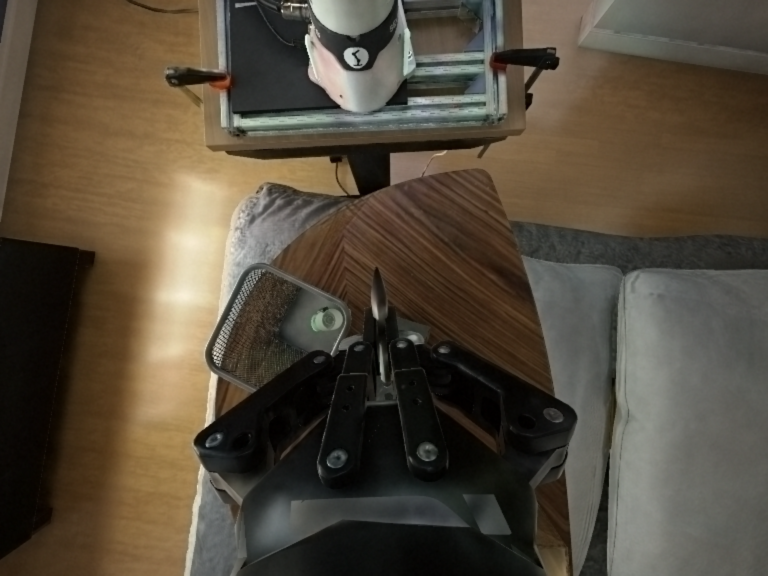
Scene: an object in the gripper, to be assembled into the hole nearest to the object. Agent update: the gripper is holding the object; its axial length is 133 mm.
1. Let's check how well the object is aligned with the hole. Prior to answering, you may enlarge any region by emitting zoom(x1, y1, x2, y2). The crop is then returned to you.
zoom(330, 360, 430, 460)
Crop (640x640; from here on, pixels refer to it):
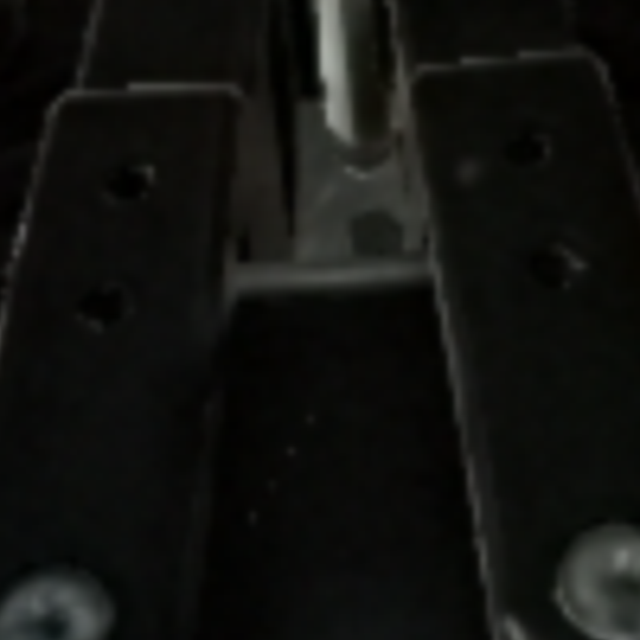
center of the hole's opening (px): (373, 240)
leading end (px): (366, 154)
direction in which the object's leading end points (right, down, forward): [0.05, 0.65, 0.76]
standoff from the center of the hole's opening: 36 mm
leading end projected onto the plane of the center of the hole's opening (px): (376, 261)

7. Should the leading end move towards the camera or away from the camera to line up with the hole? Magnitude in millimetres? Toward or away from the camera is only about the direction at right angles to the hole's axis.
away, 3 mm

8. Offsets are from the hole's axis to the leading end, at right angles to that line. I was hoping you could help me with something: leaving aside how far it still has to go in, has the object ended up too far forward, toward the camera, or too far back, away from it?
forward

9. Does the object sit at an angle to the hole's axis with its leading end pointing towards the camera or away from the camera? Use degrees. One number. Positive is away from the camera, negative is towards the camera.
1
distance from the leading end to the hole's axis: 3 mm
